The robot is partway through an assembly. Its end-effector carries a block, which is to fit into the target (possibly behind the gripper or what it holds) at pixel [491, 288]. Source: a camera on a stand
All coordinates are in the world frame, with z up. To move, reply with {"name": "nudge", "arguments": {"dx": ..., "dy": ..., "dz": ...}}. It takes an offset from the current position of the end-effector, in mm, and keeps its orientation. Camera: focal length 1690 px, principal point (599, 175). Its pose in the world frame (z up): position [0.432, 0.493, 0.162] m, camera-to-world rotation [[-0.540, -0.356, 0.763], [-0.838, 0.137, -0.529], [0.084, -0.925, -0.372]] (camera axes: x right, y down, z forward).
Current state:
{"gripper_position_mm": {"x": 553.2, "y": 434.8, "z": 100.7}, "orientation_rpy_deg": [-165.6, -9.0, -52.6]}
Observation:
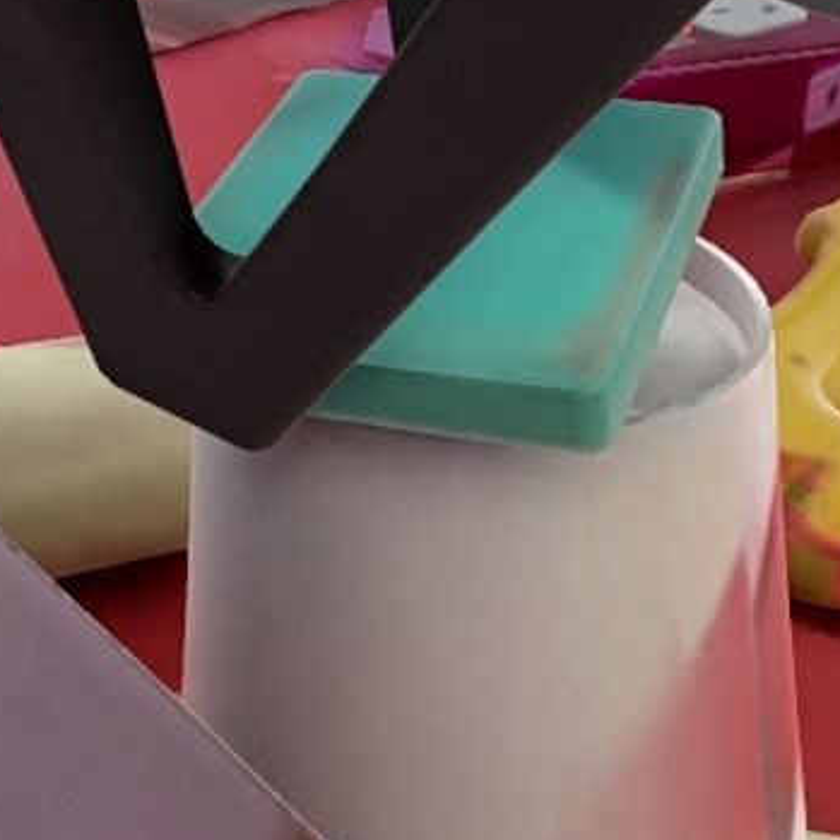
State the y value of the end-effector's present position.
434.8
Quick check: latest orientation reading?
[-165.6, -9.0, -52.6]
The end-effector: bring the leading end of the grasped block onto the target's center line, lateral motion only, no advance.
{"name": "nudge", "arguments": {"dx": 7.5, "dy": -7.9, "dz": 0.0}}
